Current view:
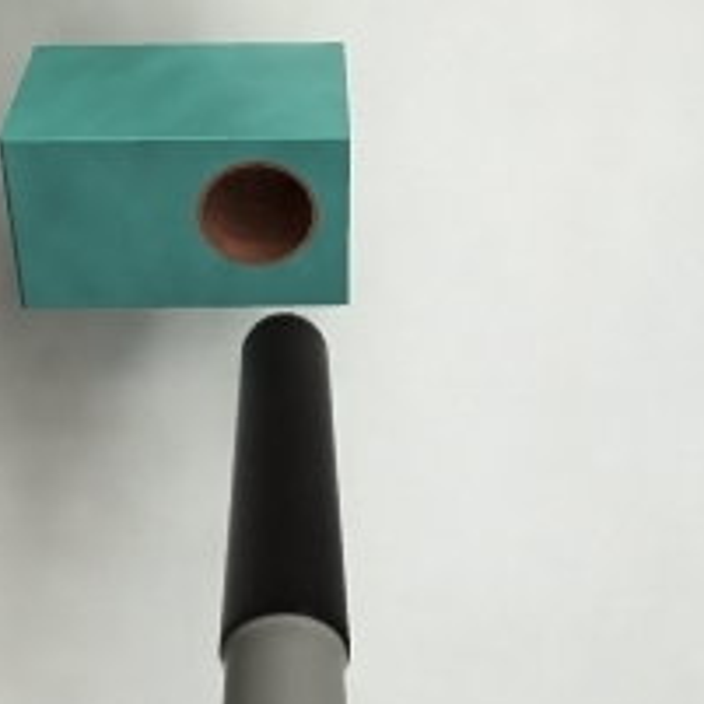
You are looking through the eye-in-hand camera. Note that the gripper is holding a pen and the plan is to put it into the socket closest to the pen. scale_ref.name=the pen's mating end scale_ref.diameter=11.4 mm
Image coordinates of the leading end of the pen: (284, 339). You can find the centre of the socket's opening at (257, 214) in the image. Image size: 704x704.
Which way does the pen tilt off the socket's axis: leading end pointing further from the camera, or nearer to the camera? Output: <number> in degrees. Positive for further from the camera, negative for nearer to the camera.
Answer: 0
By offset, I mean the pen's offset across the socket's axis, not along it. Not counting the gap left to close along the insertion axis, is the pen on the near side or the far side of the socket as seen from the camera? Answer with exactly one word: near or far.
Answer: far
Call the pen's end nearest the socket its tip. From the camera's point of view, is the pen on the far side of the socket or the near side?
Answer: The far side
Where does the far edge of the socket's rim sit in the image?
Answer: (256, 261)
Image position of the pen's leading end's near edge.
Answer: (286, 306)
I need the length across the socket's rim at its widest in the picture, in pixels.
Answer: 111 px
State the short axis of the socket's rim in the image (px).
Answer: 94 px
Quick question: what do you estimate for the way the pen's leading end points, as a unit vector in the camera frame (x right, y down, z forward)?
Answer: [-0.02, -0.53, 0.85]
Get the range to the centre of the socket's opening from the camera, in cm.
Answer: 19.8 cm
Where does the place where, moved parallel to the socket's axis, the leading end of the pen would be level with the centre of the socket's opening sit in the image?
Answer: (286, 224)
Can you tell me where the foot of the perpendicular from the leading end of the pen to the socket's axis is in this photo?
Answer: (251, 328)
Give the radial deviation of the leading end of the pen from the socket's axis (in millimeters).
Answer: 4.5 mm
